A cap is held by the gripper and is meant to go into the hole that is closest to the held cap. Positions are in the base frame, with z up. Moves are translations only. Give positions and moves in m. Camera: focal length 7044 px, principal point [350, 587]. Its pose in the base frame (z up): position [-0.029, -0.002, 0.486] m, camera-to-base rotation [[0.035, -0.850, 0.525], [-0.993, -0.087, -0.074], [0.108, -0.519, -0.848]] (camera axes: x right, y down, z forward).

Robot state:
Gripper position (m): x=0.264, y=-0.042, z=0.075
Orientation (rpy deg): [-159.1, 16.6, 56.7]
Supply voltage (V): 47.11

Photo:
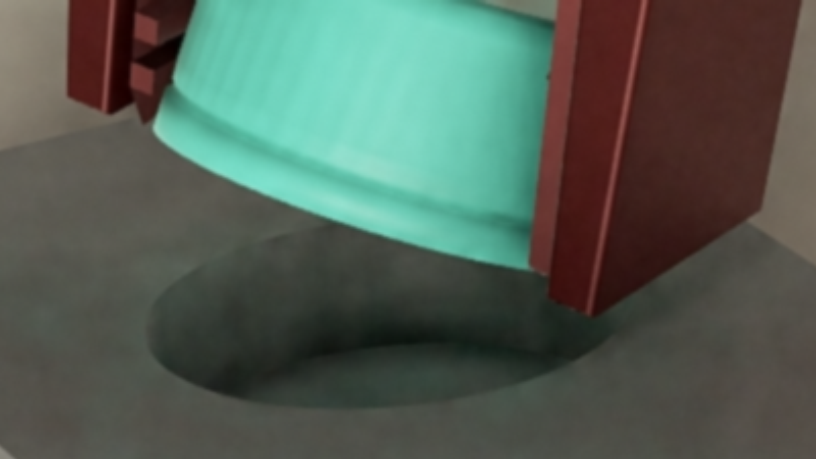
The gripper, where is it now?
x=0.264, y=-0.042, z=0.075
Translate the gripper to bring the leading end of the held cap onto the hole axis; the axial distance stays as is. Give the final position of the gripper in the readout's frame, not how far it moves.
x=0.264, y=-0.042, z=0.075
